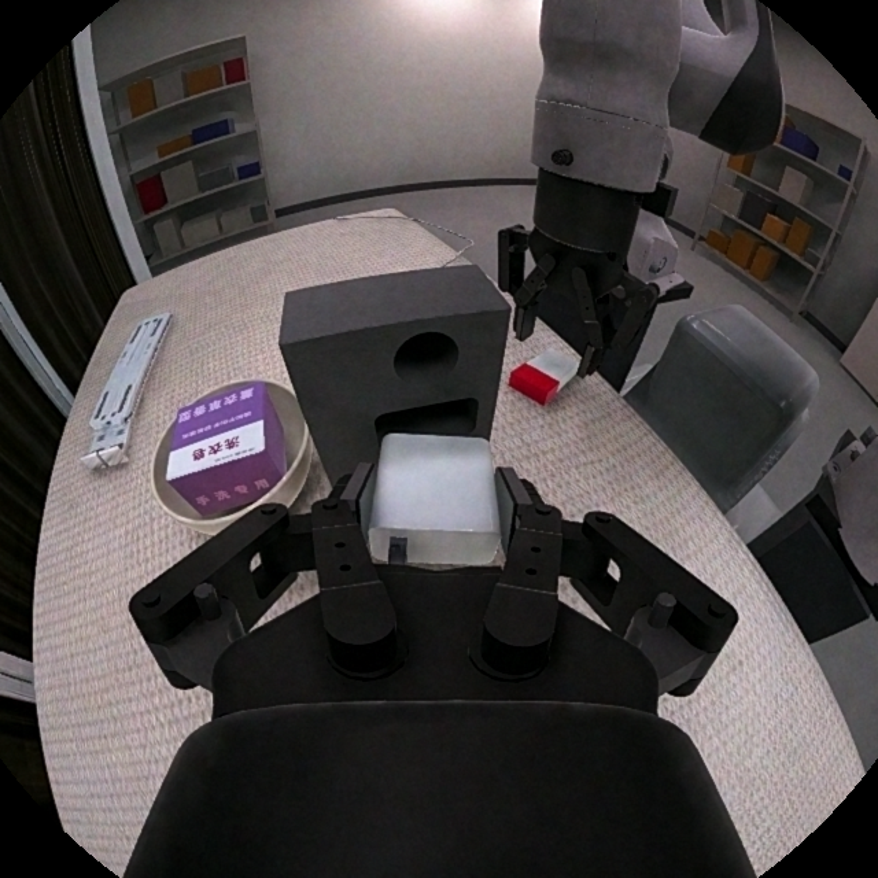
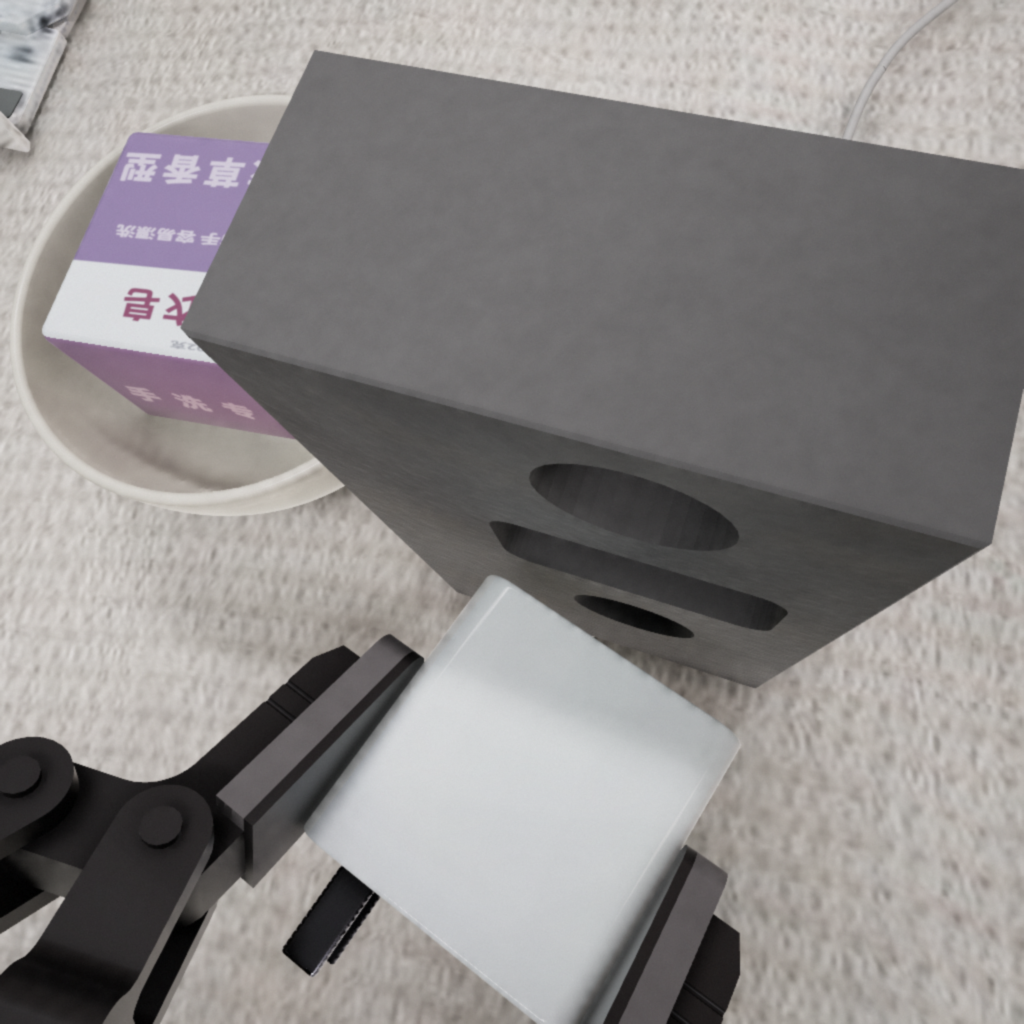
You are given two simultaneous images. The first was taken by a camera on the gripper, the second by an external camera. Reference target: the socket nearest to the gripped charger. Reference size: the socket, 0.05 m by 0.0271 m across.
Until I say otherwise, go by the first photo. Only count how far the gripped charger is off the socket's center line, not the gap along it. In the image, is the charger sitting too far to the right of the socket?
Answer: No

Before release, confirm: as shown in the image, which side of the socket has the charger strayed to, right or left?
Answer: Left

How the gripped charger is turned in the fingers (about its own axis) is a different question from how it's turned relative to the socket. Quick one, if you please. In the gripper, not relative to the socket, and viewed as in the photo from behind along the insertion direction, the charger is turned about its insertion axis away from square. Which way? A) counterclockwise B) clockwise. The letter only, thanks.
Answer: B

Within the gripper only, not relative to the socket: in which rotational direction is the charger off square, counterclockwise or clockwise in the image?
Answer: Clockwise

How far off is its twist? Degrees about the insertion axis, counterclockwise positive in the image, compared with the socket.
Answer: -4.3

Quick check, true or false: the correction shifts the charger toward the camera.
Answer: True

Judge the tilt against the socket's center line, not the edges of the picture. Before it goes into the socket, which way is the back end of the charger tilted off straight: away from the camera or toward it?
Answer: The back end is tilted 10.8° toward the camera.

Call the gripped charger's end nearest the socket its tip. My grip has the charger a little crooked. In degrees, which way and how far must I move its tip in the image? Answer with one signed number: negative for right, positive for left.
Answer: 13.3°

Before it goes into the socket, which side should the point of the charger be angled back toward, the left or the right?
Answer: It should be angled back toward the left.

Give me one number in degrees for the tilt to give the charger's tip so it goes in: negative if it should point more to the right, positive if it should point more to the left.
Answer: +13.3°
